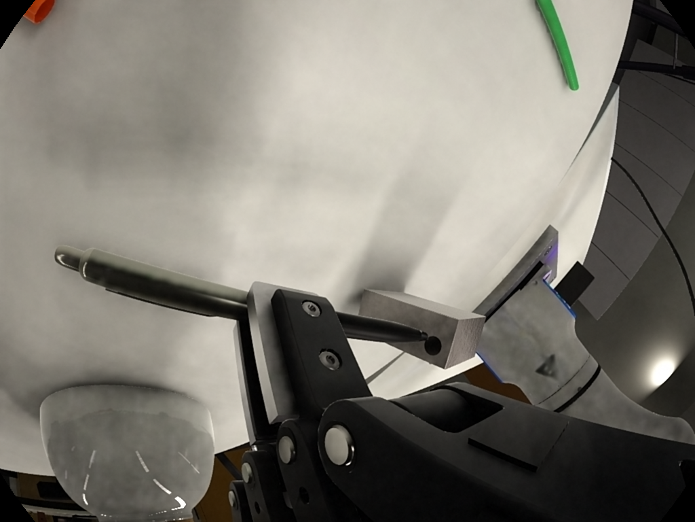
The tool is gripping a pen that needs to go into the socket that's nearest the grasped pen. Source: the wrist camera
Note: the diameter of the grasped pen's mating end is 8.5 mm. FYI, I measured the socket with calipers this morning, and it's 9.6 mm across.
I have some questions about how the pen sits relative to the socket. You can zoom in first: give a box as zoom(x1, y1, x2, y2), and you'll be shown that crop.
zoom(360, 290, 470, 400)
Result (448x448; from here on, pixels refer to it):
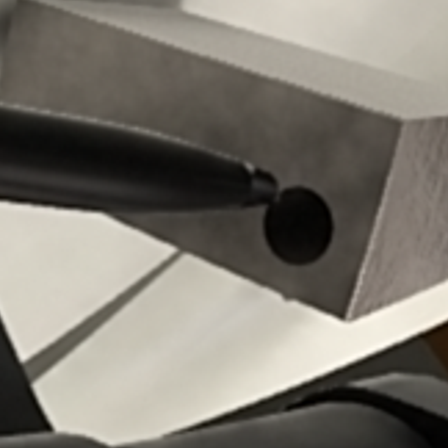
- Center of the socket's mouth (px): (297, 226)
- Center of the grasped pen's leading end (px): (267, 189)
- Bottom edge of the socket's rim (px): (304, 265)
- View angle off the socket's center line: 29°
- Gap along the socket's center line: 11.4 mm
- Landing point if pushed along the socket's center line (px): (315, 180)

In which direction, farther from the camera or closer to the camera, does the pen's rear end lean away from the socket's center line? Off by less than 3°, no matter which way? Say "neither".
Farther

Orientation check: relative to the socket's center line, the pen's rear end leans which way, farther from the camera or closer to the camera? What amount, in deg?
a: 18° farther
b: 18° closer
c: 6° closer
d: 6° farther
d

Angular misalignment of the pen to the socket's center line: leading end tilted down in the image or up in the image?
Down

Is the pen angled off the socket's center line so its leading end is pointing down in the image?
Yes

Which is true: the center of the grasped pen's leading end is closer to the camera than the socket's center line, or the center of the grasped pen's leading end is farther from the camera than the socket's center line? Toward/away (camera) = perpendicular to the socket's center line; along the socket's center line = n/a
Closer

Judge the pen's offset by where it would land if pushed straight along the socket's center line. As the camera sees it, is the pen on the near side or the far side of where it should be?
the near side
